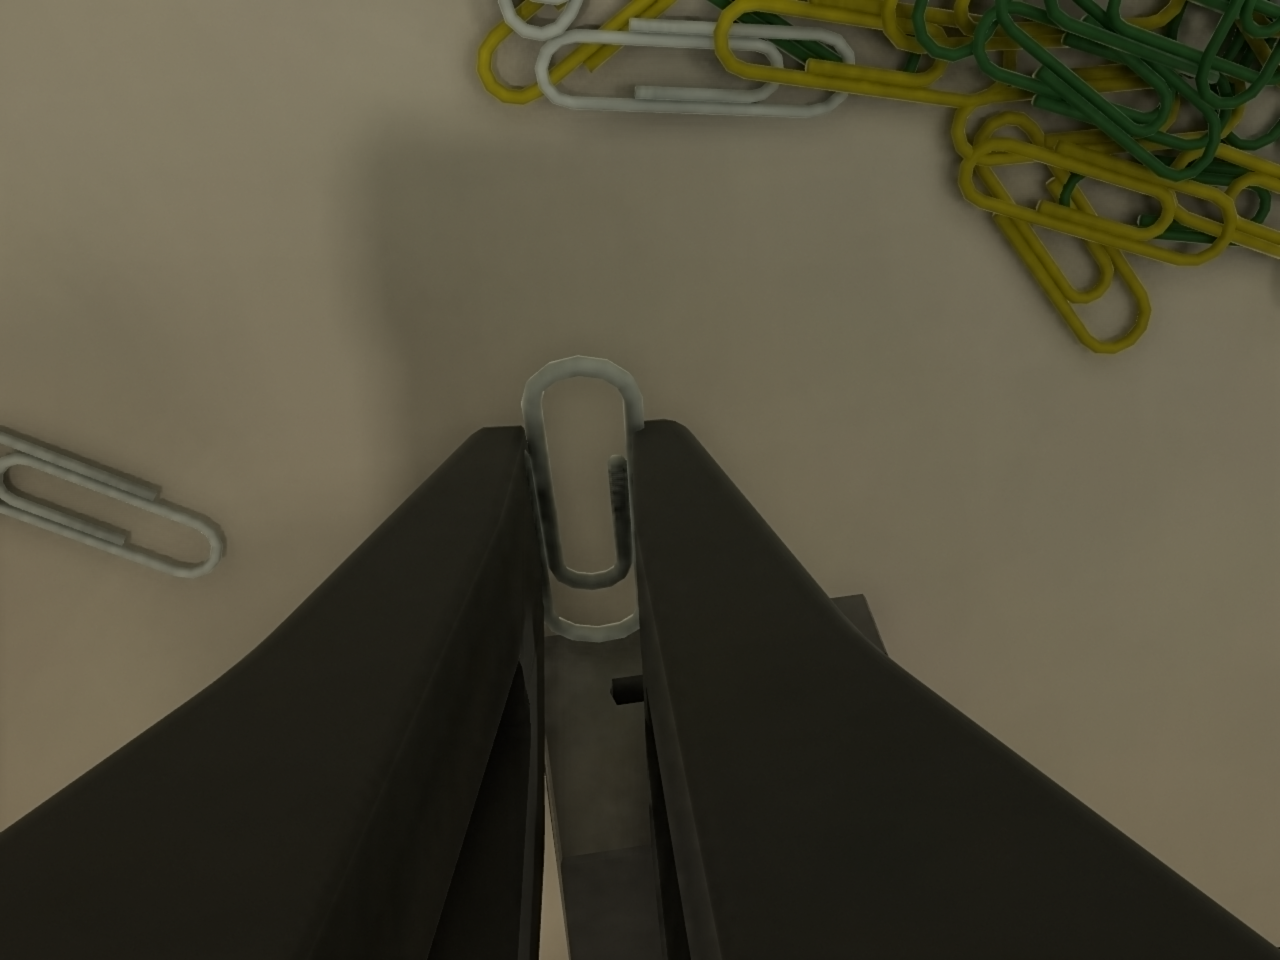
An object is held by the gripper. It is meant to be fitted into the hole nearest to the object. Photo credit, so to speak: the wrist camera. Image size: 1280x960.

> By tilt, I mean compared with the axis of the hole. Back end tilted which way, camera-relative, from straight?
Toward the camera.
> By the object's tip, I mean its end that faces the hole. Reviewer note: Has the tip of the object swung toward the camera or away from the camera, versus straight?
The tip has swung 9° away from the camera.
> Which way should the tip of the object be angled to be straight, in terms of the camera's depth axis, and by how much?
Toward the camera, 9°
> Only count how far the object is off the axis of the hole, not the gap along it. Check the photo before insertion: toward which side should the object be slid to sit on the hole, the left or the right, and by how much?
The right, 5 mm
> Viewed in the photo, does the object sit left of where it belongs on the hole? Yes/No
Yes
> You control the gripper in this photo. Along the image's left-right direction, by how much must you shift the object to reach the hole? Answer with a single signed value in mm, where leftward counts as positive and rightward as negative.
-5 mm
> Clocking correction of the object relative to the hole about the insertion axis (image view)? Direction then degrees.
CCW 7 deg
